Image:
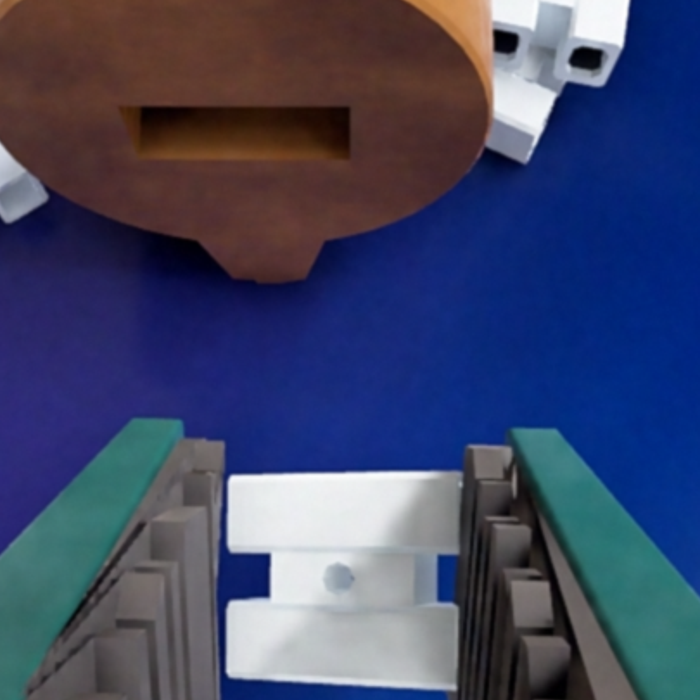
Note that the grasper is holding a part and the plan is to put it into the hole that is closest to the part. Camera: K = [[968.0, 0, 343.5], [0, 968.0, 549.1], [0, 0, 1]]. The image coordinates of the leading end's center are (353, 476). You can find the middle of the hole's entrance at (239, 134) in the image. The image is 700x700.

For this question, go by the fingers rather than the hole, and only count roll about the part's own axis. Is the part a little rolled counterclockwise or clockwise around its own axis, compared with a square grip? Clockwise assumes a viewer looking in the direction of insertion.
Counterclockwise
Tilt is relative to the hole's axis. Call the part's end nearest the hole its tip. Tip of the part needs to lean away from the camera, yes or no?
Yes
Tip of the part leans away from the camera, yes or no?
No
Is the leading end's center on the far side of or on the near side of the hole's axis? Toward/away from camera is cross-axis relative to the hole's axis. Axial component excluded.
Near side
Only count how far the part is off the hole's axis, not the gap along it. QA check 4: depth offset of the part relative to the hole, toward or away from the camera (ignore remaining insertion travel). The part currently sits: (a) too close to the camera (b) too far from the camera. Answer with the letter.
a
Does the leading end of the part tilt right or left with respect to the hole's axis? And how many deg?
Left, 0.2 degrees
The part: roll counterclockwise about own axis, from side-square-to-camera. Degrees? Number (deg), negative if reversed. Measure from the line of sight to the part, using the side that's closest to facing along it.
19.3
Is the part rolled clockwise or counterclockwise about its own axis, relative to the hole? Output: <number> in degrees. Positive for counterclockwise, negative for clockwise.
19.4
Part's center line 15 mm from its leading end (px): (351, 651)
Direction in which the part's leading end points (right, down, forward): [0.01, -1.00, 0.00]
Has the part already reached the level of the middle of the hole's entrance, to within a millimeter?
No
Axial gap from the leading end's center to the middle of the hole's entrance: 34.7 mm
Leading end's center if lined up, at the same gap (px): (231, 488)
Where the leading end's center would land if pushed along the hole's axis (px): (354, 101)
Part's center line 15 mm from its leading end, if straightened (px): (352, 651)
